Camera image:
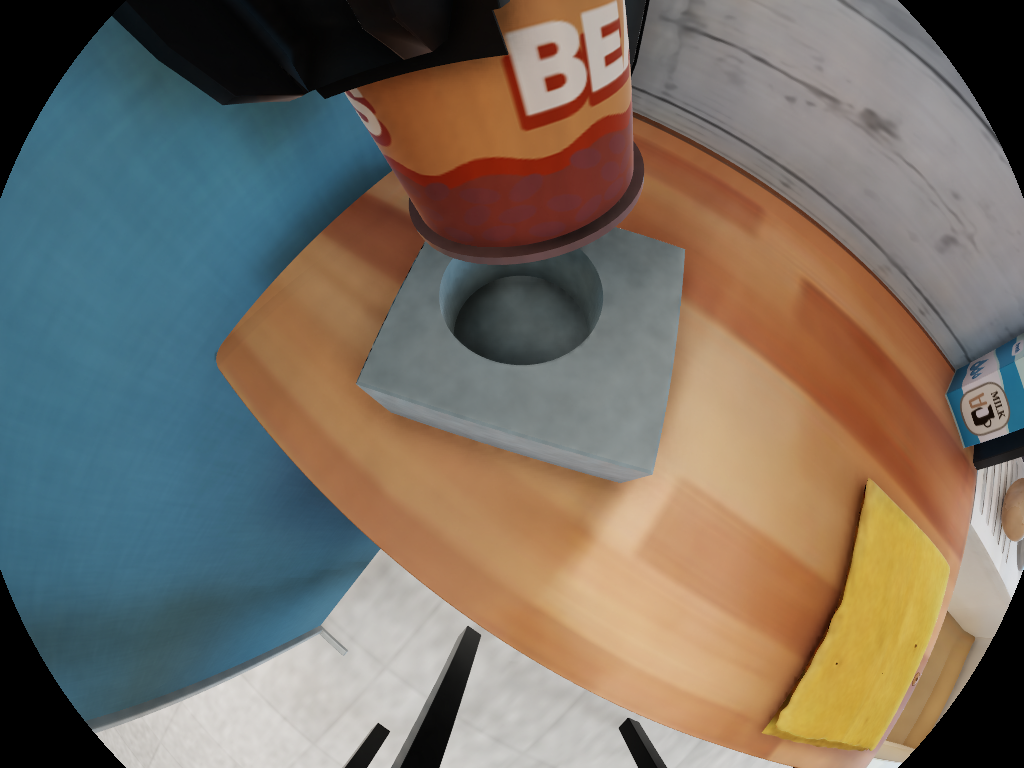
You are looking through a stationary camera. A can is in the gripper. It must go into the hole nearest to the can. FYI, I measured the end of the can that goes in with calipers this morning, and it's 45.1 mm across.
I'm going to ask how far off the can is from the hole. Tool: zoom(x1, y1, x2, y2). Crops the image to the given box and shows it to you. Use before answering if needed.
zoom(250, 0, 740, 490)
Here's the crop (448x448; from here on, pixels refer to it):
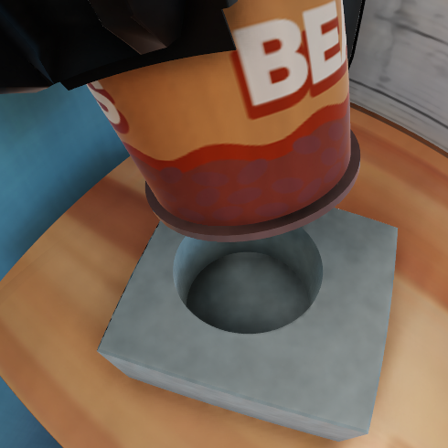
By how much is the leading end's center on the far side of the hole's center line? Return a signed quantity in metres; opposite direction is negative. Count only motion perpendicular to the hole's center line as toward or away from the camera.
0.0005
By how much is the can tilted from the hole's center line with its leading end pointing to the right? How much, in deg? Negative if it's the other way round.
12
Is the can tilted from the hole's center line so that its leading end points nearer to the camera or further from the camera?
nearer
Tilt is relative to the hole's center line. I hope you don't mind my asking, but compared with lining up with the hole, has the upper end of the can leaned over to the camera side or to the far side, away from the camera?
Far side
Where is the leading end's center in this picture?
(249, 159)
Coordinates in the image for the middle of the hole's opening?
(248, 263)
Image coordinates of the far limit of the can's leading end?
(250, 108)
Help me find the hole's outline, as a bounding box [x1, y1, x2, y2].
[173, 208, 322, 333]
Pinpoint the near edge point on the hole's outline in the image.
(247, 333)
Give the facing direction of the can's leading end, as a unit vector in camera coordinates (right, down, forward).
[0.23, 0.34, 0.91]
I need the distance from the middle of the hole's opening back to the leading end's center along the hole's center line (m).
0.0402 m
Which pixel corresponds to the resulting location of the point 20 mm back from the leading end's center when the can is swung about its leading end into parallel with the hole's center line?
(249, 75)
